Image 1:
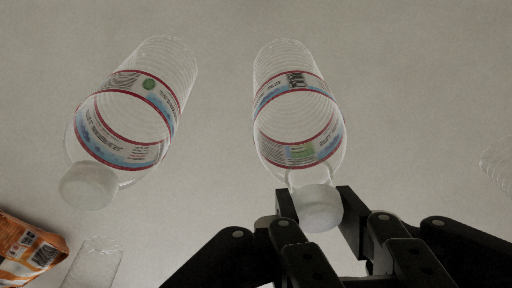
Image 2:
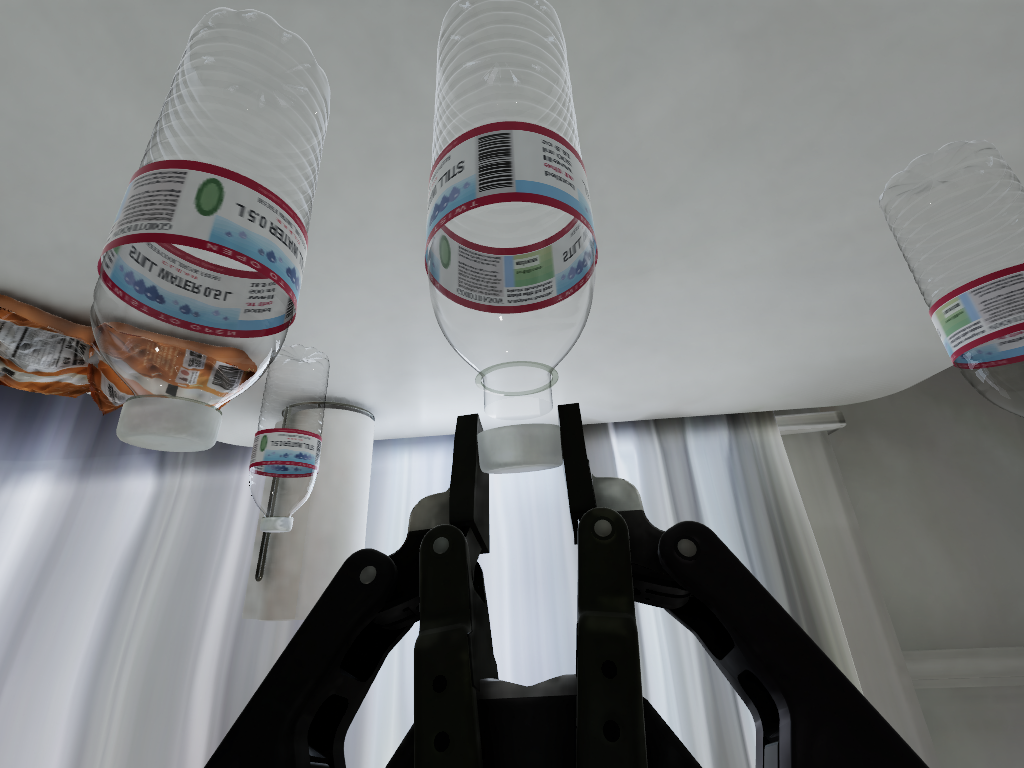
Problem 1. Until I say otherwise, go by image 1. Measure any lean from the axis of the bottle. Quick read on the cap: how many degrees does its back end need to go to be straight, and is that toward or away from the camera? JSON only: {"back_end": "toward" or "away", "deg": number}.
{"back_end": "toward", "deg": 7}
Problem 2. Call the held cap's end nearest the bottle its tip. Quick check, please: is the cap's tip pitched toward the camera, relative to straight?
Yes
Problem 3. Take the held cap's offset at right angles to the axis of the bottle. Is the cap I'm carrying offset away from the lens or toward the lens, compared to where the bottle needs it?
It's offset away from the lens.
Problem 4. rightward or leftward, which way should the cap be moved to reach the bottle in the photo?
rightward
